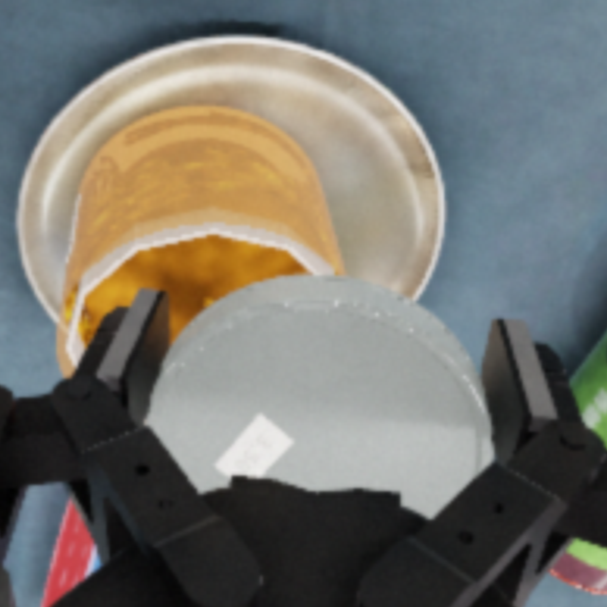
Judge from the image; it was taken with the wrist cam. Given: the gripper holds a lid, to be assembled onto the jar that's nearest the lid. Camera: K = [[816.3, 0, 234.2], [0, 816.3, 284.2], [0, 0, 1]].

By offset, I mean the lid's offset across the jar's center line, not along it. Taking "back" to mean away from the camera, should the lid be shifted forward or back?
forward
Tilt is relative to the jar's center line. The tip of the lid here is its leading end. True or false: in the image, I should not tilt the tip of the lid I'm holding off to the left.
False
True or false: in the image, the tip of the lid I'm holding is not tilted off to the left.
True
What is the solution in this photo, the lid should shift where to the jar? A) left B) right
A
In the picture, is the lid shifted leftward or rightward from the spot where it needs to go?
It's shifted rightward.
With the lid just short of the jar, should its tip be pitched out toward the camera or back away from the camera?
Out toward the camera
